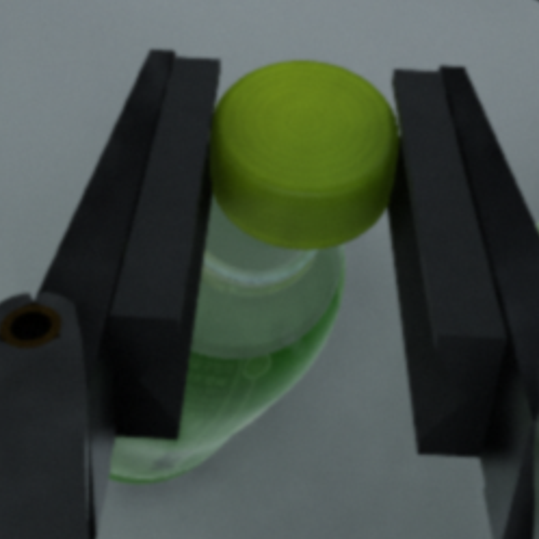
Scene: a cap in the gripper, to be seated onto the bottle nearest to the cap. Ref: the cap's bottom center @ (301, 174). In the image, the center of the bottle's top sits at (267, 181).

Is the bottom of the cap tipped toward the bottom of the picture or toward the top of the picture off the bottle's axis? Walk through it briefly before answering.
Bottom at (301, 174)
10 mm back along its center line: (304, 134)
If it were straight, that would be at (320, 148)
The difference has a component of 14.0 px toward the top of the picture
At about 5.65 px/mm, that's 14.0 / 5.65 = 2.5 mm
Its top leans asin(2.5 / 10) = 14° that way, so its bottom points toward the bottom of the picture
Answer: down

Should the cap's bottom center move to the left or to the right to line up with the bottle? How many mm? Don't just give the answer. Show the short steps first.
Bottom at (301, 174), bottle at (267, 181)
Gap along the axis ≈ 14.3 mm
Pushed straight on, it lands at (278, 206)
Its miss has a component of 11.2 px to the right
Scale that way ≈ 5.4 px/mm
Offset = 11.2 / 5.4 = 2.1 mm
Answer: 2.1 mm left

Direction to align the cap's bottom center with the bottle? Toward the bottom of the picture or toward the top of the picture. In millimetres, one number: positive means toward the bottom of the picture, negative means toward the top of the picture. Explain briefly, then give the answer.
Bottom at (301, 174), bottle at (267, 181)
Gap along the axis ≈ 14.3 mm
Pushed straight on, it lands at (278, 206)
Its miss has a component of 23.5 px toward the bottom of the picture
Scale that way ≈ 5.14 px/mm
Offset = 23.5 / 5.14 = 4.6 mm
Answer: -4.6

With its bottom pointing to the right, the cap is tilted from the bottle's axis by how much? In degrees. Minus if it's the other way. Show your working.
Bottom at (301, 174)
10 mm back along its center line: (304, 134)
If it were straight, that would be at (320, 148)
The difference has a component of 14.0 px to the left
At about 6.07 px/mm, that's 14.0 / 6.07 = 2.3 mm
Its top leans asin(2.3 / 10) = 13° that way, so its bottom points to the right
Answer: 13
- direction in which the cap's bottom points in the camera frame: [-0.03, 0.71, 0.70]
